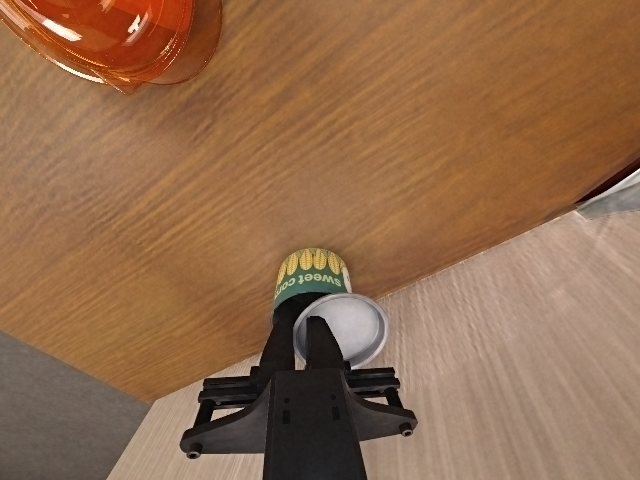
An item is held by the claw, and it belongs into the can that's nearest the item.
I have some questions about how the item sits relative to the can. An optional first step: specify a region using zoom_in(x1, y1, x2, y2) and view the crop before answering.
zoom_in(200, 210, 460, 470)
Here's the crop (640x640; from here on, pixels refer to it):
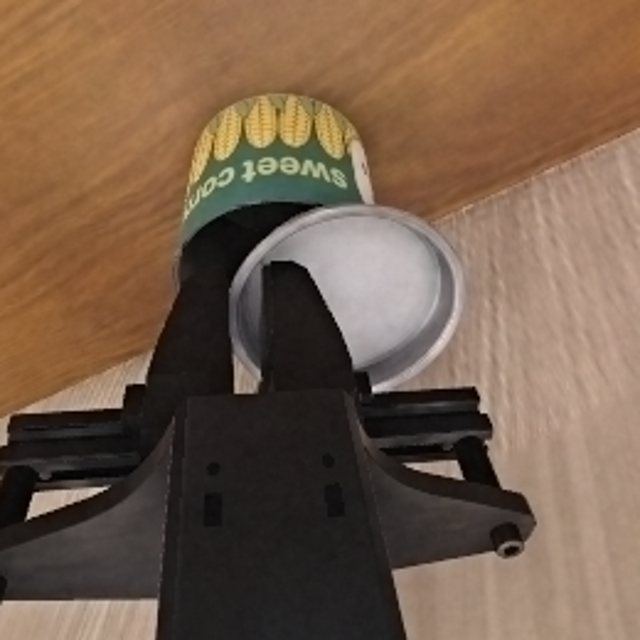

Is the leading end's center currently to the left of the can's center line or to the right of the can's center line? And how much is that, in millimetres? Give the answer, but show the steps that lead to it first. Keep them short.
Leading end at (342, 290), can at (280, 276)
Gap along the axis ≈ 9.1 mm
Pushed straight in, it lands at (339, 265)
Its miss has a component of 59.0 px right
Scale that way ≈ 3.31 px/mm
Offset = 59.0 / 3.31 = 17.8 mm
Answer: 17.8 mm right

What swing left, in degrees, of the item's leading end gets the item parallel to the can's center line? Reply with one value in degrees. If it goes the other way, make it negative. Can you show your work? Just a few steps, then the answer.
Leading end at (342, 290)
10 mm back along its center line: (349, 315)
If it were straight, that would be at (346, 320)
The difference has a component of 3.8 px right
At about 3.67 px/mm, that's 3.8 / 3.67 = 1.0 mm
Its rear end leans asin(1.0 / 10) = 6° that way, so its leading end points left
Answer: -6

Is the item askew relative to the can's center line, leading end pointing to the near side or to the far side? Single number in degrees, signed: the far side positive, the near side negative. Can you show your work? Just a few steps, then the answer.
If it were straight, the item would be seen about 51° from end-on
It's seen about 42° from end-on
Its rear end leans 51 - 42 = 9° to the near side, so its leading end points to the far side
Answer: 9

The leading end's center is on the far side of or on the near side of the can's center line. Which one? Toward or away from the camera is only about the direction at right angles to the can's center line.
near side

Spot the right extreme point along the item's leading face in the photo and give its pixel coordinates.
(442, 276)

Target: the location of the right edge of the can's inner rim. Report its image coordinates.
(383, 270)

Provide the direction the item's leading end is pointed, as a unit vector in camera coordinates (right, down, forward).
[-0.12, -0.35, 0.93]
